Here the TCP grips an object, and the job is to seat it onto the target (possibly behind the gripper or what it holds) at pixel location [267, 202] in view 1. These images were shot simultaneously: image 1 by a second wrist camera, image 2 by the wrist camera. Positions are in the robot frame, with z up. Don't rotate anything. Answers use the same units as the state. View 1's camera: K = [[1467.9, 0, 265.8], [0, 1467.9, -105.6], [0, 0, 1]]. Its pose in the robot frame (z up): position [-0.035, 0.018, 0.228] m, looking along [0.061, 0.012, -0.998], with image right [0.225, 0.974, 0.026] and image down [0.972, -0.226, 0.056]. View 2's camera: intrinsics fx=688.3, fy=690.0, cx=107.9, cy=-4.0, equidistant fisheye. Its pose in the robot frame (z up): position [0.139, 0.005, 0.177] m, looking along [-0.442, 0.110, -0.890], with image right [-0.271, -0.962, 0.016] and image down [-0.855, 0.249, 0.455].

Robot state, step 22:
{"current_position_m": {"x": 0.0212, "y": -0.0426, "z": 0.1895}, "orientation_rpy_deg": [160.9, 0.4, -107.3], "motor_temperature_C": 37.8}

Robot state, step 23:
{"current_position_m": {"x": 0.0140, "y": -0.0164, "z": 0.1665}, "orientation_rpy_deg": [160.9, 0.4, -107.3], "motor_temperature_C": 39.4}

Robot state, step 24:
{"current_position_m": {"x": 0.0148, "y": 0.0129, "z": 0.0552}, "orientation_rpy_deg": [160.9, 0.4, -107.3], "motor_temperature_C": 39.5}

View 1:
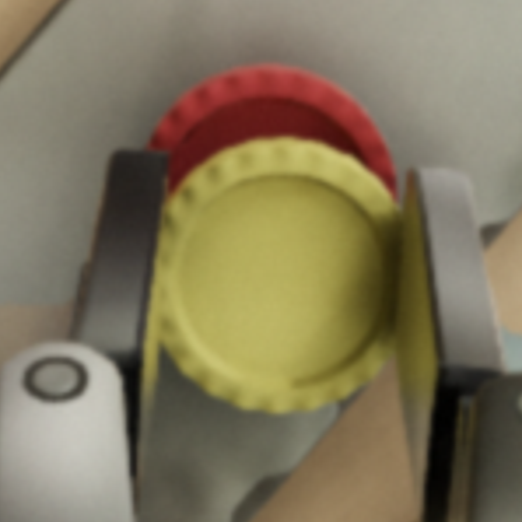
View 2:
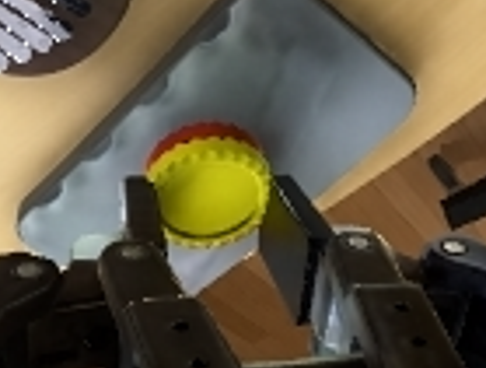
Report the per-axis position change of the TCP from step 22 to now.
{"x": -0.0064, "y": 0.0555, "z": -0.1343}
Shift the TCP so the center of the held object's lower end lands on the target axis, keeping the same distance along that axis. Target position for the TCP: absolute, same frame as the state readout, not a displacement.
{"x": 0.0069, "y": 0.0131, "z": 0.0552}
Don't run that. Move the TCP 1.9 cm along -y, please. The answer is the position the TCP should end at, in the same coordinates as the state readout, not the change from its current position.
{"x": 0.0148, "y": -0.0061, "z": 0.0552}
